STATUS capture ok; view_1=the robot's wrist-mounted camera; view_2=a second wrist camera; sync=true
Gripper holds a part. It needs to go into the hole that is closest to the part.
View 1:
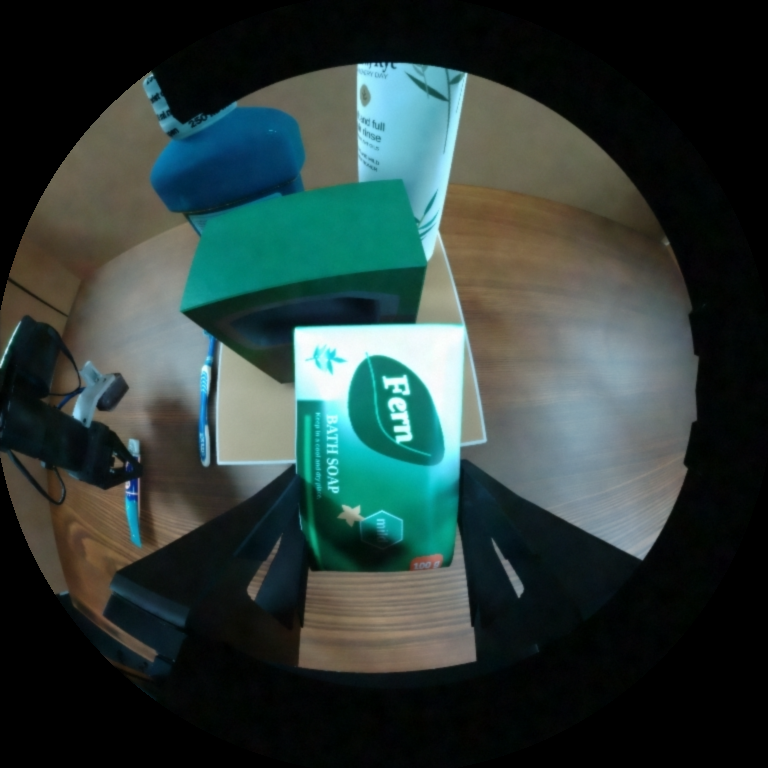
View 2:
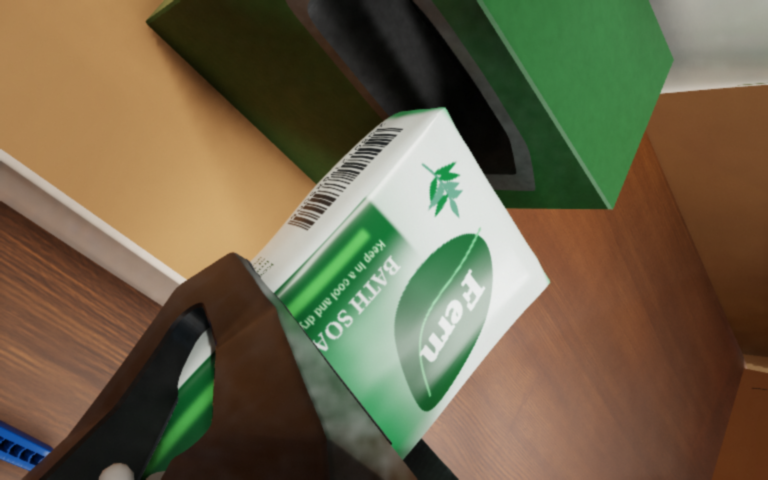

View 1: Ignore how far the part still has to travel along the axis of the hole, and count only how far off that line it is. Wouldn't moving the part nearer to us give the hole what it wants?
No
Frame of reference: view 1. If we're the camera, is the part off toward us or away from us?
toward us
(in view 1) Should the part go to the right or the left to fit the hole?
It should go to the left.
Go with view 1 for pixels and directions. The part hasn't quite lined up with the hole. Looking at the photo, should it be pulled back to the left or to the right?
It should be pulled back to the left.
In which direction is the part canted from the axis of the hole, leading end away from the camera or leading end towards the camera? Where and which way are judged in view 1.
towards
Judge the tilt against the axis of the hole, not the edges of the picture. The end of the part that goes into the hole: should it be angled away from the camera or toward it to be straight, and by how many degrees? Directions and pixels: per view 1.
Away from the camera, 13°
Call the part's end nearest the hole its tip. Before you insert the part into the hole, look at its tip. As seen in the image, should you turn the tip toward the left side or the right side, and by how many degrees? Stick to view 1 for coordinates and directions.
The left side, 5 degrees
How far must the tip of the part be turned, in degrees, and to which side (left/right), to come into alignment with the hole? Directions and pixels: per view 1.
5 degrees, left
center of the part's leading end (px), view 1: [380, 328]
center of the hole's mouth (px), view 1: [307, 323]
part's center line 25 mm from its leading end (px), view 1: [381, 399]
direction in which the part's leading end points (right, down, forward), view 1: [-0.01, -1.00, 0.03]
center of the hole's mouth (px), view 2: [419, 90]
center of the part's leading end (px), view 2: [477, 195]
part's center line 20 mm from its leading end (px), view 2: [422, 258]
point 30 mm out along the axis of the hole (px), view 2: [351, 202]
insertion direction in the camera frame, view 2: [0.46, -0.82, 0.35]
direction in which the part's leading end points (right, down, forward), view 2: [0.65, -0.72, 0.23]
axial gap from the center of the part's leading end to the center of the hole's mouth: 7.3 mm
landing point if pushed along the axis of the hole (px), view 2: [490, 171]
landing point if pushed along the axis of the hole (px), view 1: [378, 310]
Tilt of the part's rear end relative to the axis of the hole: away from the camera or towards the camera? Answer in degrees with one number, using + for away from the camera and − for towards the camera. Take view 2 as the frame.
6
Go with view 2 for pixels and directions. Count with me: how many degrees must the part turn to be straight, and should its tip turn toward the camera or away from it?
6 degrees, away from the camera.
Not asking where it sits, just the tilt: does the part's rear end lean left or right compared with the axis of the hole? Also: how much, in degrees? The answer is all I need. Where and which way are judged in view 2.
12 degrees left
